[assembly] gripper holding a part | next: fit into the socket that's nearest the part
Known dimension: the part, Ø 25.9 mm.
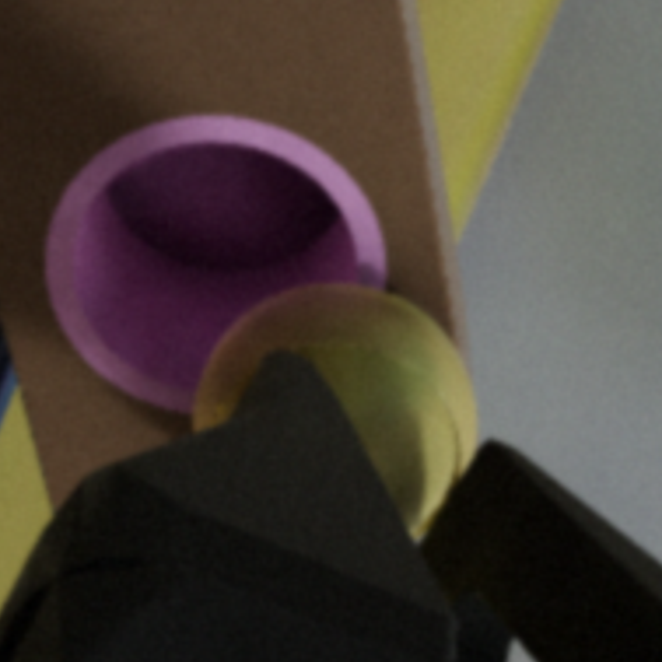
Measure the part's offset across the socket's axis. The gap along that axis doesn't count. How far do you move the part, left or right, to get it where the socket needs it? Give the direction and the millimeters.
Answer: 11.8 mm left

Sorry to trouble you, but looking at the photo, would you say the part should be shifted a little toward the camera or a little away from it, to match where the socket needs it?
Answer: toward

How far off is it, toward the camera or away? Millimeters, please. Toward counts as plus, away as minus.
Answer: -10.8 mm
